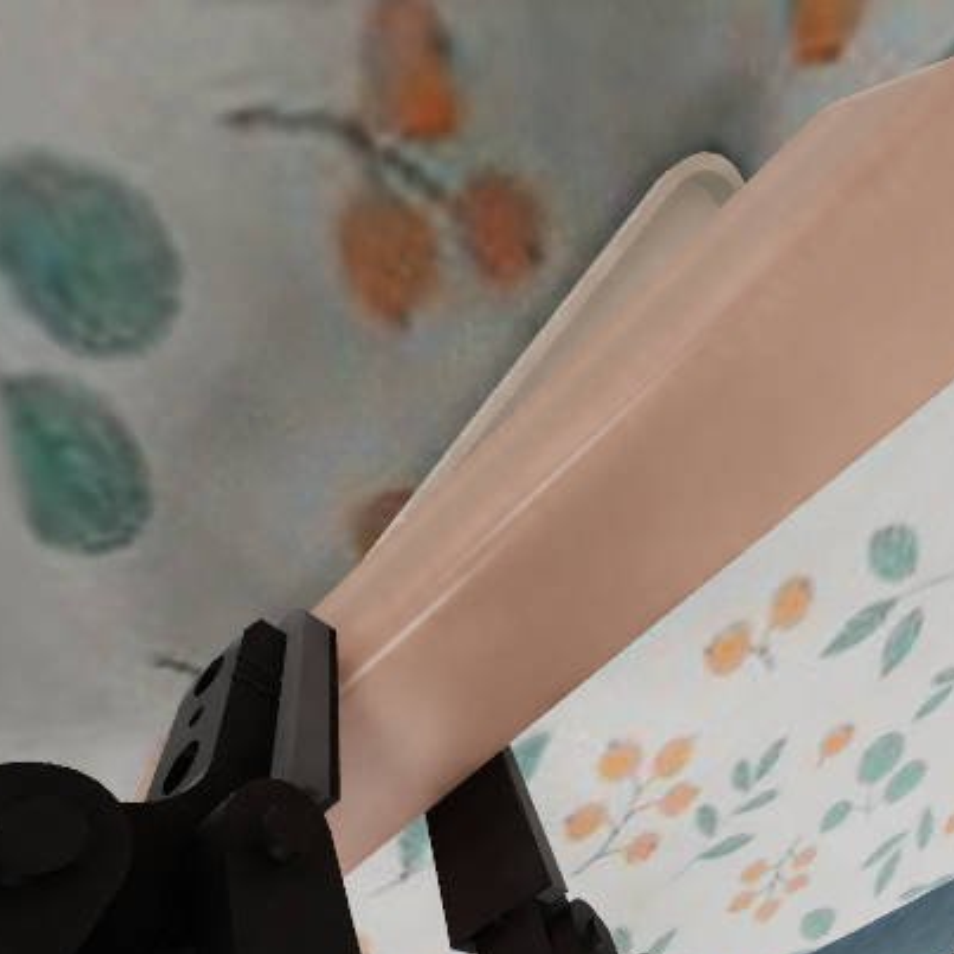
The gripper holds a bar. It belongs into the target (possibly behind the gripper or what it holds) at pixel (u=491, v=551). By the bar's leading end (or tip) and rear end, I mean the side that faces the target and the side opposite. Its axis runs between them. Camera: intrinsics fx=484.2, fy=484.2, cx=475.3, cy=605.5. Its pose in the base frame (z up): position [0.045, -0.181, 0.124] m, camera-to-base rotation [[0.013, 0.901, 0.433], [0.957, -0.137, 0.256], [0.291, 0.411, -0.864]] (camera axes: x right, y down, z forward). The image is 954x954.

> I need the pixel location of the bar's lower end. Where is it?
(488, 573)
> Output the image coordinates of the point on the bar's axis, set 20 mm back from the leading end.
(519, 625)
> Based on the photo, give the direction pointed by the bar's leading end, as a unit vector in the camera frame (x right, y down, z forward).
[-0.26, -0.52, 0.81]
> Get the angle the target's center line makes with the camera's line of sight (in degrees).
27°
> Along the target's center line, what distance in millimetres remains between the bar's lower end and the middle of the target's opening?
24.4 mm
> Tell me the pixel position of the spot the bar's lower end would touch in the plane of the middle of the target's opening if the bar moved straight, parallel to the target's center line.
(458, 539)
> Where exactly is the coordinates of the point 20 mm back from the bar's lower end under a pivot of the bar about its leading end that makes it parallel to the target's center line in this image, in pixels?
(523, 613)
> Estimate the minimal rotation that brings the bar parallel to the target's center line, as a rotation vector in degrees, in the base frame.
[-2, -7, 0]
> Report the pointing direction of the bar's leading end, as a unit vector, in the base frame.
[-0.12, 0.03, -0.99]
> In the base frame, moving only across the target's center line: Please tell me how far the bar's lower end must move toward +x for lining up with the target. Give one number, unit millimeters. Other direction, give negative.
4.2
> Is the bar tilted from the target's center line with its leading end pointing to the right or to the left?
right
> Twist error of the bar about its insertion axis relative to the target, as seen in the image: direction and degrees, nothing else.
clockwise 6°
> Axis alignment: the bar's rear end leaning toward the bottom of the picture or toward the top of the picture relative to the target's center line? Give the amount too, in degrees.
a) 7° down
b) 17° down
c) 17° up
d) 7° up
a
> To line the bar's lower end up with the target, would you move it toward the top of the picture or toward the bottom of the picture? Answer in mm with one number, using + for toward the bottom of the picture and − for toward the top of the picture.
4.1
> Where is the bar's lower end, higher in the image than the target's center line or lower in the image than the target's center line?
higher
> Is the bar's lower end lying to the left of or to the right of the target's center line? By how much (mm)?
left, 9.0 mm
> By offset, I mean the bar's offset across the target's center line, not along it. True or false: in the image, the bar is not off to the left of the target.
False
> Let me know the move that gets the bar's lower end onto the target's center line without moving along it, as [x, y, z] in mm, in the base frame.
[4.2, 8.9, 0.0]
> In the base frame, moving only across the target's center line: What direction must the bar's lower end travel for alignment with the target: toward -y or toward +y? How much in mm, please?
+y, 8.9 mm
